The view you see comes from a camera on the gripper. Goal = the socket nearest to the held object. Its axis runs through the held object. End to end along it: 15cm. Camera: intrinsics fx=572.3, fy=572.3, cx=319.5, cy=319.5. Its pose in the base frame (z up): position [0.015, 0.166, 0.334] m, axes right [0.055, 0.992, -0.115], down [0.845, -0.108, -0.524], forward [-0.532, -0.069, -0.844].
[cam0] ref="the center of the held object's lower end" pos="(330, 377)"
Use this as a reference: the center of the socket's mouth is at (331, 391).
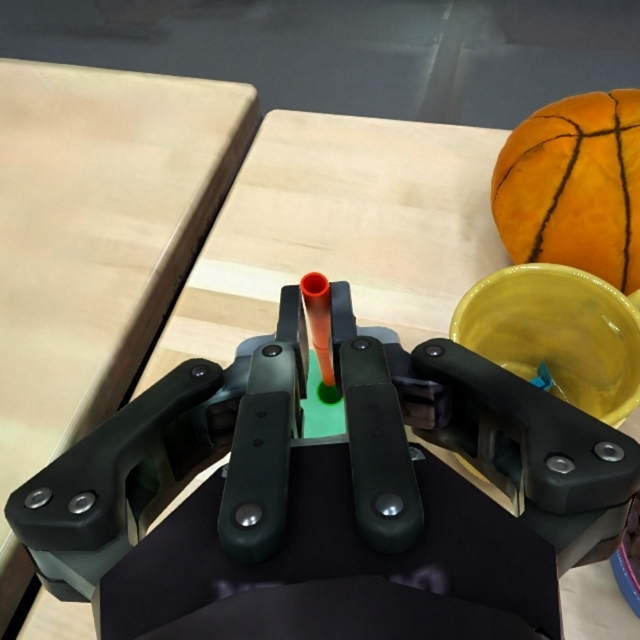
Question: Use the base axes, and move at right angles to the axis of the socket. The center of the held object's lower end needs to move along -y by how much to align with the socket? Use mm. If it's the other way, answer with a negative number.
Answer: 0
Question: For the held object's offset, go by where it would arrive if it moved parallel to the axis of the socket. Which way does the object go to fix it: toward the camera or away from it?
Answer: Toward the camera, 7 mm.
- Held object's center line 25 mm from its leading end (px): (328, 367)
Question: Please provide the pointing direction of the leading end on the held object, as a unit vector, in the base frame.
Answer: [-0.26, -0.05, -0.96]
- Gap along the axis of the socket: 2 mm
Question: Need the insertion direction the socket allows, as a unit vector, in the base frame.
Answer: [0.00, 0.00, -1.00]
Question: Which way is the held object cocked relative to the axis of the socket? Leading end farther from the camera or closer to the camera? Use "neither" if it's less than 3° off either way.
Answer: Farther
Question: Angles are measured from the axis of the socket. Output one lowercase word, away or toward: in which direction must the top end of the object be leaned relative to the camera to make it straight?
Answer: away
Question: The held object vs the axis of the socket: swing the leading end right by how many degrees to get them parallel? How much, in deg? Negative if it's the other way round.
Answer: 0.6
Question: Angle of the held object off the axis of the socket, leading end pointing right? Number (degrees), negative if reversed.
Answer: -0.6
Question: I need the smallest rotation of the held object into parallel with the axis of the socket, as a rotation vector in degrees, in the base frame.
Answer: [3, -15, 0]
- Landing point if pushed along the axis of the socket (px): (330, 379)
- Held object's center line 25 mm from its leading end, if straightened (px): (325, 356)
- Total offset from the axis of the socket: 7 mm
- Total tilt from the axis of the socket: 15.4°
